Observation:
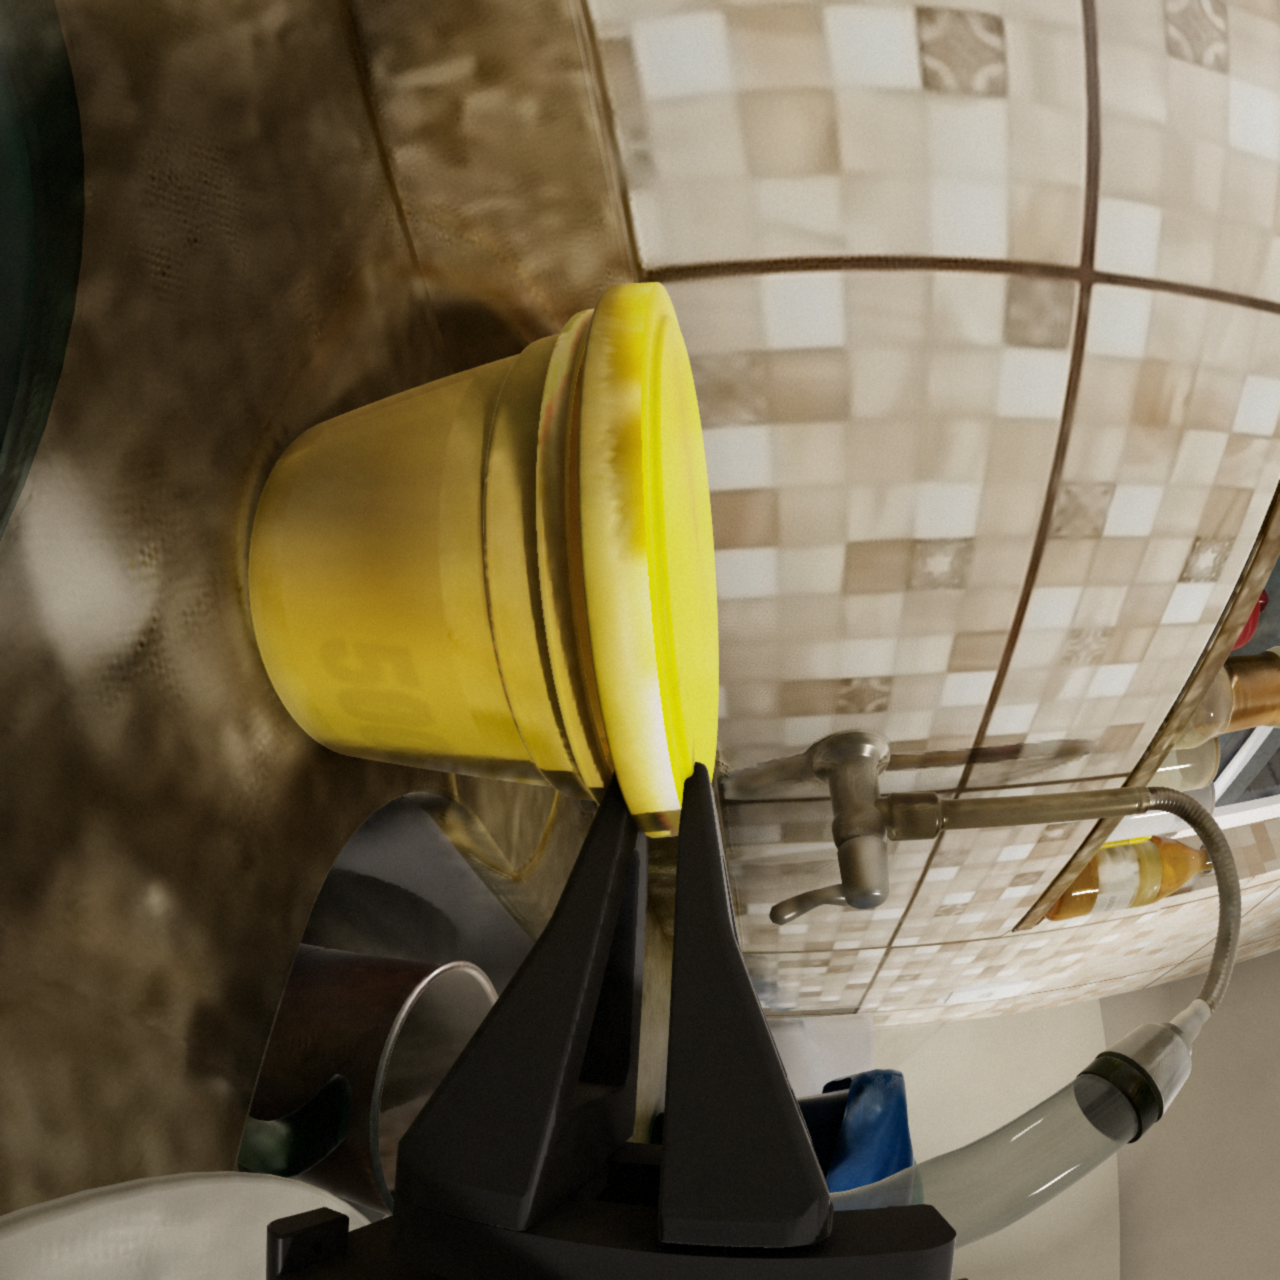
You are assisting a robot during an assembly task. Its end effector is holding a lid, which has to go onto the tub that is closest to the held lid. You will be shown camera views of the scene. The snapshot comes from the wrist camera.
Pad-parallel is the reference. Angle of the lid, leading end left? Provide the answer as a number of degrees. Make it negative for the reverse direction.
90

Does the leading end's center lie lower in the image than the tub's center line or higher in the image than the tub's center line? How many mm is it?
higher, 0.4 mm

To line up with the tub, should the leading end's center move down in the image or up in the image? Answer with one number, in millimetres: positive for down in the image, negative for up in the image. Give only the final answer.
0.4

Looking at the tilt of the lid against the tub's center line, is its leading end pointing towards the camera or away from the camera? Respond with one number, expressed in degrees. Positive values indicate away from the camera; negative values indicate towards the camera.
0

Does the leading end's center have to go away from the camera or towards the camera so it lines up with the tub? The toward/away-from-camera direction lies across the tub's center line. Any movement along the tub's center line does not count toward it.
away

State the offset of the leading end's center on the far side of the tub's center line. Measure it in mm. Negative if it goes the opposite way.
-5.4

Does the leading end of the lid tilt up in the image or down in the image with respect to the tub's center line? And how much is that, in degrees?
0°
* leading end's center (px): [652, 559]
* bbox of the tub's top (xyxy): [563, 309, 675, 817]
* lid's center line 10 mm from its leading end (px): [698, 556]
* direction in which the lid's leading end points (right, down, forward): [-0.98, 0.05, 0.18]
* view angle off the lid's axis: 81°
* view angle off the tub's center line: 79°
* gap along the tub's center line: 4.0 mm
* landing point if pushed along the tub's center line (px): [634, 561]
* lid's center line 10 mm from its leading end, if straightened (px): [698, 556]
